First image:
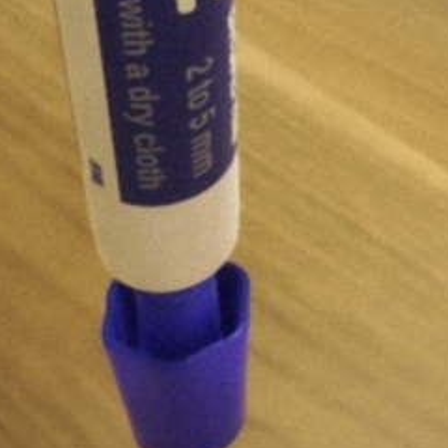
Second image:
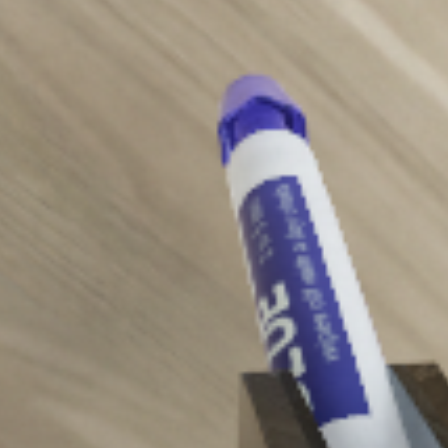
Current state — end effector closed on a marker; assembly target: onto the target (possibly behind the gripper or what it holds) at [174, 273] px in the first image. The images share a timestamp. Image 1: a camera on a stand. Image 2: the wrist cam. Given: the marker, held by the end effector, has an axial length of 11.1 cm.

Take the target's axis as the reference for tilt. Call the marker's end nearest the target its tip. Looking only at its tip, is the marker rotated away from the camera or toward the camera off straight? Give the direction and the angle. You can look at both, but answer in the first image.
Away from the camera, 10°
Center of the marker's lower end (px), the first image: (168, 231)
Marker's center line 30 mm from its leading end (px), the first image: (152, 69)
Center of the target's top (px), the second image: (266, 151)
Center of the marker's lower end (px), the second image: (270, 167)
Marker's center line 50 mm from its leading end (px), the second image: (315, 328)
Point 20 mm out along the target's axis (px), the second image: (277, 189)
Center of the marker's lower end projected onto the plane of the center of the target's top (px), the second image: (266, 153)
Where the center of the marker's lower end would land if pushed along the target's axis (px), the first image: (172, 275)
